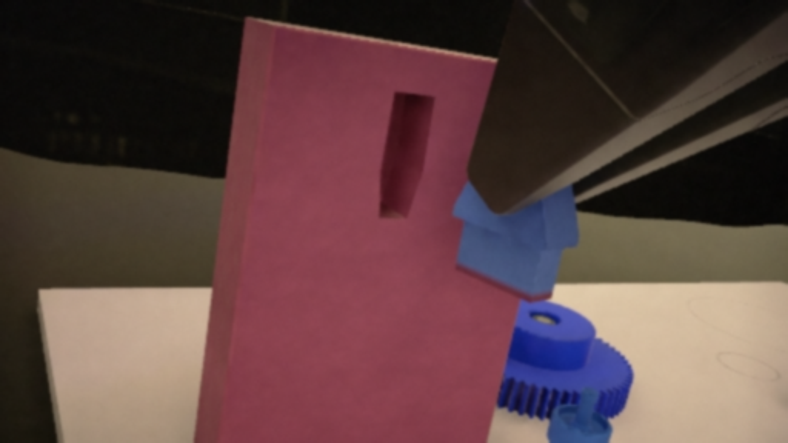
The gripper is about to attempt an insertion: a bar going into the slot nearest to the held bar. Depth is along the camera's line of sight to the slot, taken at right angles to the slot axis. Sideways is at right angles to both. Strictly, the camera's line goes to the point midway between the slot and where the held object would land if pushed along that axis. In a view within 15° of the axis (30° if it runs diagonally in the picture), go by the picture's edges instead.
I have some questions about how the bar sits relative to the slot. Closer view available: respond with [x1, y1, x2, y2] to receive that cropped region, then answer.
[310, 70, 630, 390]
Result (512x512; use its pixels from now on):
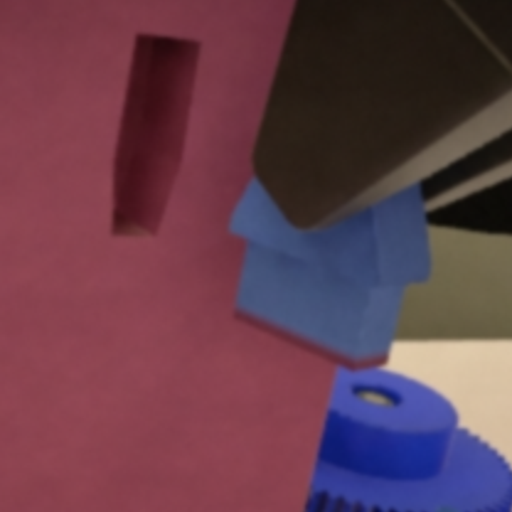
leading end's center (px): (259, 207)
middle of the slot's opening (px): (152, 139)
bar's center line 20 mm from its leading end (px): (397, 256)
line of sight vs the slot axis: 31°
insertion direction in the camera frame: [-0.45, -0.31, 0.84]
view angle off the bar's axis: 51°
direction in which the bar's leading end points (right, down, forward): [-0.66, -0.28, 0.70]
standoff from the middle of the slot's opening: 22 mm
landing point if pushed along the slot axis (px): (169, 159)
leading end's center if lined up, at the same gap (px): (240, 184)
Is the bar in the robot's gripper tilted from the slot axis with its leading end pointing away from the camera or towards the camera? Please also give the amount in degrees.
towards, 13°
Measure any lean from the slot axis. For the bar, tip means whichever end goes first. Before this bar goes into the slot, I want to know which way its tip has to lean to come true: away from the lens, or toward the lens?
Away from the lens
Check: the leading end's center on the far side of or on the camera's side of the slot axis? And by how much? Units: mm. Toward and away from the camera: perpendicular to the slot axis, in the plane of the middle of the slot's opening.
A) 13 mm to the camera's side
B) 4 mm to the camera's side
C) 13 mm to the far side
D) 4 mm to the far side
D
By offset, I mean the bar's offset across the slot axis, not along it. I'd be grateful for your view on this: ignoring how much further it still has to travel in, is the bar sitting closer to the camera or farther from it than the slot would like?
farther
